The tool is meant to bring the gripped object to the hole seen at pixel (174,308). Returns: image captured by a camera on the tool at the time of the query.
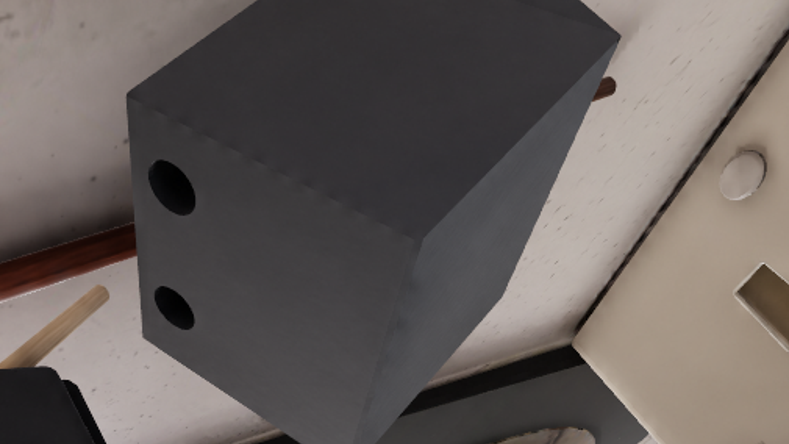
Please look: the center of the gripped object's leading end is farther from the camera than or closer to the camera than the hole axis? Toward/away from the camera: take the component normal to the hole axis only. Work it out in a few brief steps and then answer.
Leading end at (105, 290), hole at (174, 308)
Gap along the axis ≈ 4.6 mm
Pushed straight in, it lands at (123, 275)
Its miss has a component of 17.6 px farther from the camera
Scale that way ≈ 2.84 px/mm
Offset = 17.6 / 2.84 = 6.2 mm
Final answer: farther
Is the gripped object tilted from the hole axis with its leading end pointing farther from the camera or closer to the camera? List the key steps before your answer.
If it were straight, the gripped object would be seen about 63° from end-on
It's seen about 71° from end-on
Its back end leans 71 - 63 = 8° farther from the camera, so its leading end points closer to the camera
Final answer: closer
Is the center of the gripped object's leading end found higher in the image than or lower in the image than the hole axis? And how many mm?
higher, 10.0 mm
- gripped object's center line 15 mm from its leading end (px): (40, 345)
